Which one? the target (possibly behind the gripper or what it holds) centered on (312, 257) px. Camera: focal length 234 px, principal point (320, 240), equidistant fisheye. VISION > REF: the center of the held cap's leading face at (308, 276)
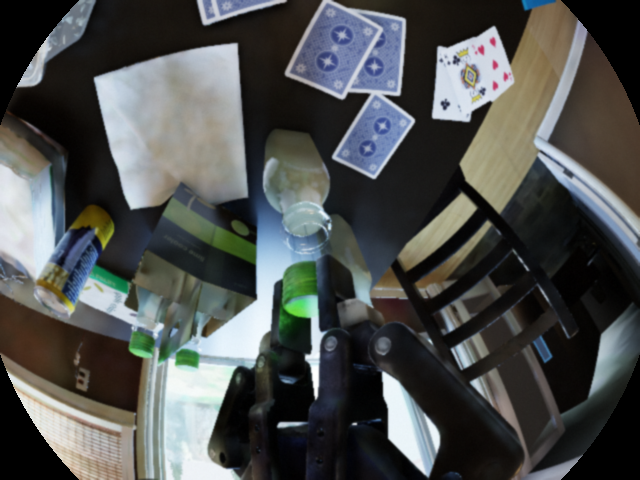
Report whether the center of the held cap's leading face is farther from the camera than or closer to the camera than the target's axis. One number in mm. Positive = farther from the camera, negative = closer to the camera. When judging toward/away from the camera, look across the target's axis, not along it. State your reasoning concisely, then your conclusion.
Leading end at (308, 276), target at (312, 257)
Gap along the axis ≈ 3.5 mm
Pushed straight on, it lands at (307, 270)
Its miss has a component of 12.4 px farther from the camera
Scale that way ≈ 1.32 px/mm
Offset = 12.4 / 1.32 = 9.4 mm
So: 9.4
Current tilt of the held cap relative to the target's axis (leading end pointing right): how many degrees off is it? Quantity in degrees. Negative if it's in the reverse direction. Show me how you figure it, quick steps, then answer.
Leading end at (308, 276)
10 mm back along its center line: (309, 293)
If it were straight, that would be at (311, 292)
The difference has a component of 2.6 px left
At about 2.09 px/mm, that's 2.6 / 2.09 = 1.2 mm
Its back end leans asin(1.2 / 10) = 7° that way, so its leading end points right
So: 7
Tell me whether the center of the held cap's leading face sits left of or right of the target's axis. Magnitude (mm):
left, 3.6 mm
